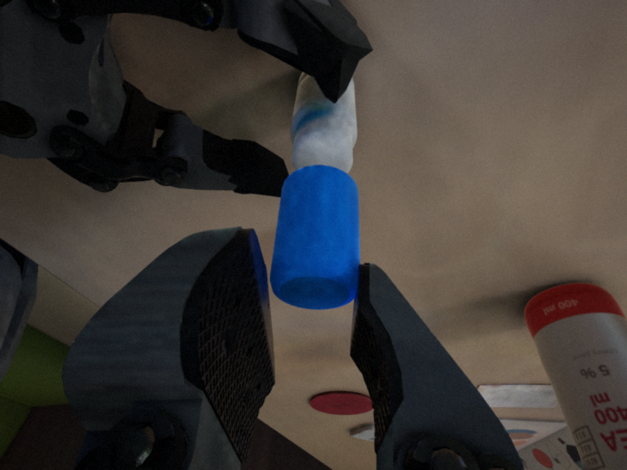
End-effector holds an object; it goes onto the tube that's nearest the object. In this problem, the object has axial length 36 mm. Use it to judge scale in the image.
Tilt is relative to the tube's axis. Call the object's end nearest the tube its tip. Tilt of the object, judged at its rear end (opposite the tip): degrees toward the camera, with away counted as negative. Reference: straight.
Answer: -6°

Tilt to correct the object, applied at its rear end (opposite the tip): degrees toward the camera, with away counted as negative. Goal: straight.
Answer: 6°
